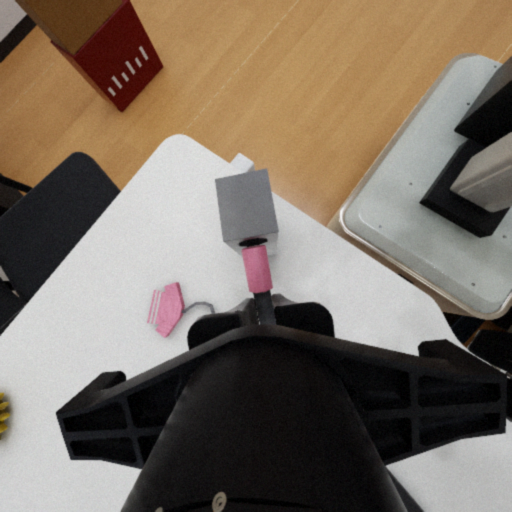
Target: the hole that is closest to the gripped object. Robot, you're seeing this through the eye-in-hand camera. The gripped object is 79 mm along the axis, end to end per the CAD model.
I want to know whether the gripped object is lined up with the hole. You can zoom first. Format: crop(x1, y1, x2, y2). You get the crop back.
crop(170, 190, 310, 330)
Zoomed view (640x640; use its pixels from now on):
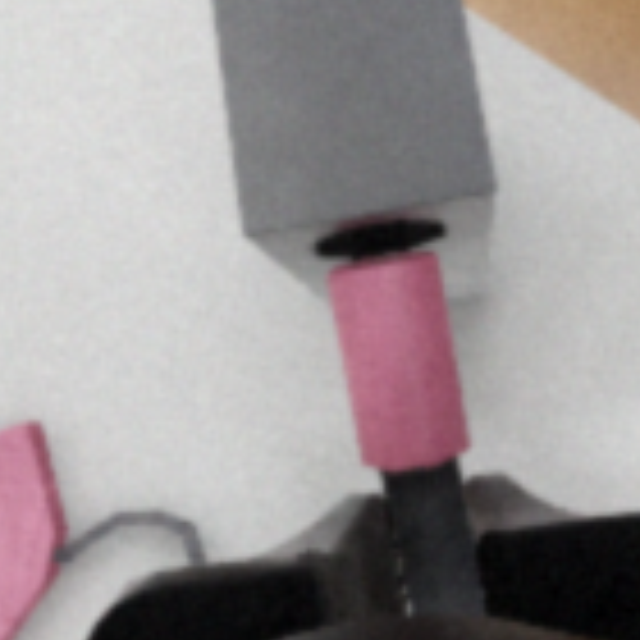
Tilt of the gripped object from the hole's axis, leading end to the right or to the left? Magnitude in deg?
left, 1 deg
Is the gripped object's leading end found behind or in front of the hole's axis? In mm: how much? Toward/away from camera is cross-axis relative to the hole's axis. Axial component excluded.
Can't tell exactly from this view: somewhere between 18.0 mm in front and 3.0 mm in front. I'd look again from closer, or from another side.
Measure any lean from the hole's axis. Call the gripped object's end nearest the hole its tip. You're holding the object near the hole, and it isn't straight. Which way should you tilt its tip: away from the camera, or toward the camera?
away
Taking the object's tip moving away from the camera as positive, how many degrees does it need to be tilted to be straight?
16°
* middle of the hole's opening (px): [378, 240]
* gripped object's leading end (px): [382, 259]
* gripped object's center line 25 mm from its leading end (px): [407, 399]
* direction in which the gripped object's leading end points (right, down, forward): [-0.18, -0.98, -0.12]
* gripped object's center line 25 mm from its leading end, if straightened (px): [405, 404]
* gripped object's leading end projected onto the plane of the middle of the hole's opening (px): [378, 234]
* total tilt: 16 deg
